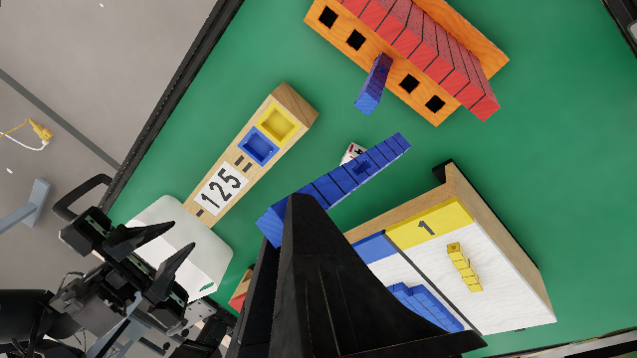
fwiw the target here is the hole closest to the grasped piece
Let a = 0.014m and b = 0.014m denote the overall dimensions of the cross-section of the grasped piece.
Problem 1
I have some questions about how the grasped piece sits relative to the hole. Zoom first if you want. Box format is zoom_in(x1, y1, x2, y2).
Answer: zoom_in(290, 20, 460, 190)
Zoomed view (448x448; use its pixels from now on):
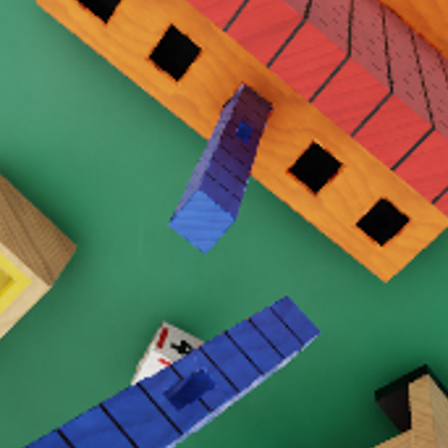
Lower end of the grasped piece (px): [287, 329]
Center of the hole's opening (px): [315, 168]
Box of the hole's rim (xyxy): [285, 139, 345, 196]
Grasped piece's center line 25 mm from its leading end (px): [252, 352]
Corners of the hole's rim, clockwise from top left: [313, 139], [345, 165], [316, 196], [285, 171]
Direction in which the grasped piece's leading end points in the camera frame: [0.55, -0.32, 0.77]
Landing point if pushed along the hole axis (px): [309, 173]
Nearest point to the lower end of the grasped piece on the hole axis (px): [294, 323]
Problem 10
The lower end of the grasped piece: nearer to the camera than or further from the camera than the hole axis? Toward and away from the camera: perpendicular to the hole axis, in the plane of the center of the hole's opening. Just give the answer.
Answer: Further
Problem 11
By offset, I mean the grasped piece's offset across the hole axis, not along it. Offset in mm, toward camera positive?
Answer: -2 mm
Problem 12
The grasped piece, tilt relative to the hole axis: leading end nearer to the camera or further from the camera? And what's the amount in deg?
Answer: Further, 12°
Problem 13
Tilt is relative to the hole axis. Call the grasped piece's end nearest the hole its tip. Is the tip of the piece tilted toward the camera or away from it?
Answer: away
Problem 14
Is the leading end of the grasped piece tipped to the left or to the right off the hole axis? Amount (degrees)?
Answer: Right, 18°
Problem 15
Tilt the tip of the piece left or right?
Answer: Left
